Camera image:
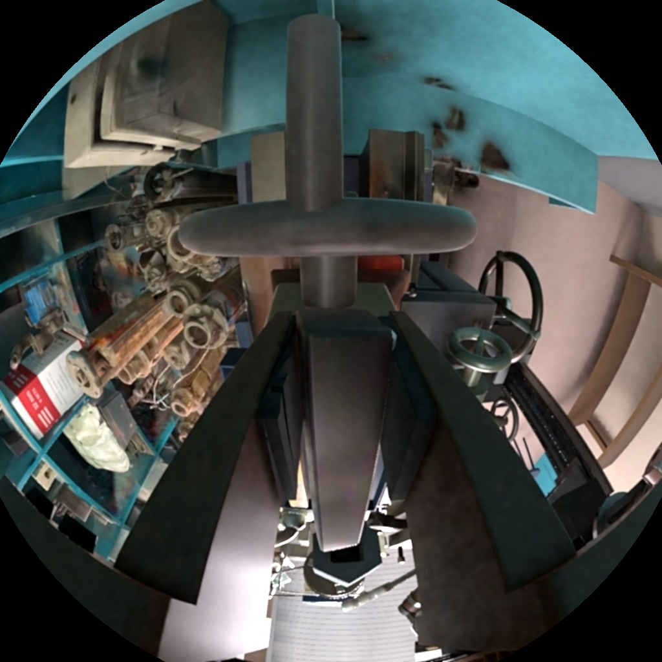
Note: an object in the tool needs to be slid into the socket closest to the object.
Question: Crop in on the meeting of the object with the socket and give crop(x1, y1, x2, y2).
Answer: crop(240, 440, 410, 610)
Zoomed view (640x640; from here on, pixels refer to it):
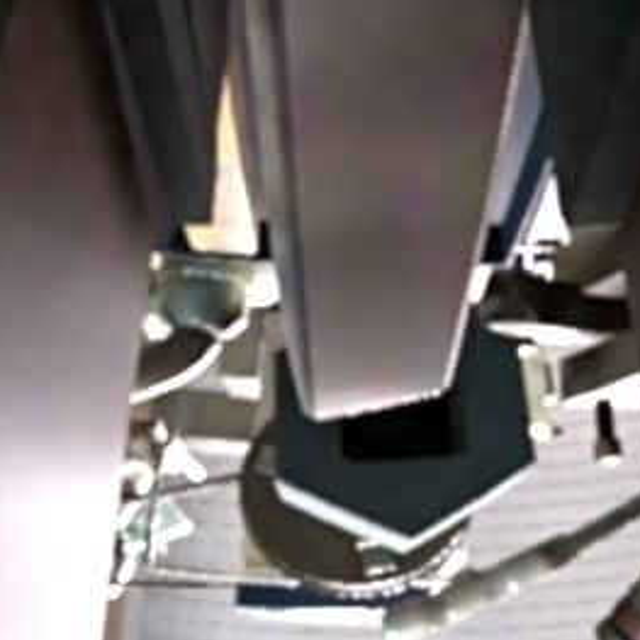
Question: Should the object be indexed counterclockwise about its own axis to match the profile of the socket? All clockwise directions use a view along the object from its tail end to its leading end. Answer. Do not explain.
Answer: No
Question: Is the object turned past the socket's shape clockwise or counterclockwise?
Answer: counterclockwise
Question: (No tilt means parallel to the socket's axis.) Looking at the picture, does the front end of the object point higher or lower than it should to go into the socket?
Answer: lower
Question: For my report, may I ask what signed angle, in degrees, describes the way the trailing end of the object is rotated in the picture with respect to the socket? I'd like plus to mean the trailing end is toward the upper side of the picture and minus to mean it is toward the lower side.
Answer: +7°
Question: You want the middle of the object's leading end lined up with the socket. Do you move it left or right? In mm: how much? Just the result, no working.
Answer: Right, 6 mm
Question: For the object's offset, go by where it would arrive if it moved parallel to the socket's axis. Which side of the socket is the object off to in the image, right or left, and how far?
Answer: Left, 6 mm
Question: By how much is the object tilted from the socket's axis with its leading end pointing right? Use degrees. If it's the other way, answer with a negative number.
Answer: 0
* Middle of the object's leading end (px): (363, 355)
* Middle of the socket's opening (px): (402, 410)
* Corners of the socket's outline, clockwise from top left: (337, 365), (459, 357), (469, 454), (341, 462)
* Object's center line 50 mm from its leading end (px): (376, 120)
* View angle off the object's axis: 23 degrees
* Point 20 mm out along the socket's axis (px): (410, 380)
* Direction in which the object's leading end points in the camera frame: [-0.01, 0.93, 0.37]
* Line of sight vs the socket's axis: 13 degrees
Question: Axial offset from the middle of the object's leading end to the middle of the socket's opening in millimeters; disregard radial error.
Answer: Hard to tell when looking along the axis: roughly 24 to 41 mm. A look from the side would settle it.
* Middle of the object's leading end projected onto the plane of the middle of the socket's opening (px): (358, 411)
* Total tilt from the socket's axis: 7 degrees
